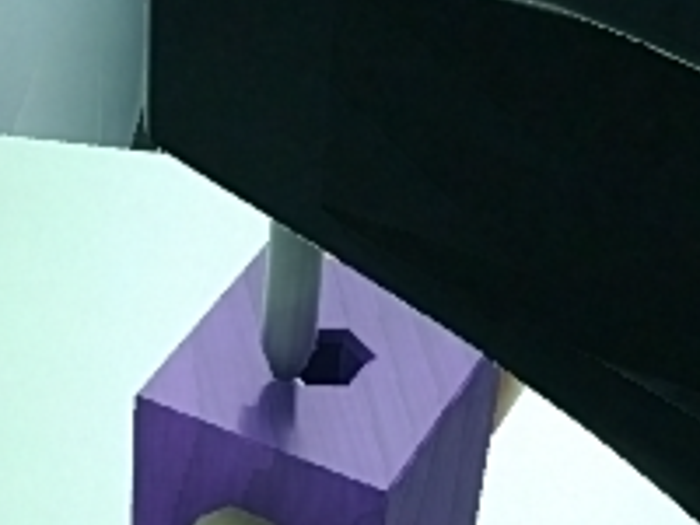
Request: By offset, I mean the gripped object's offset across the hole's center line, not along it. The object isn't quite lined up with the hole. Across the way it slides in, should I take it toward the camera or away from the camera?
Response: away
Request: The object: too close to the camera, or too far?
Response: Too close
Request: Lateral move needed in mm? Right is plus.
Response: 3 mm
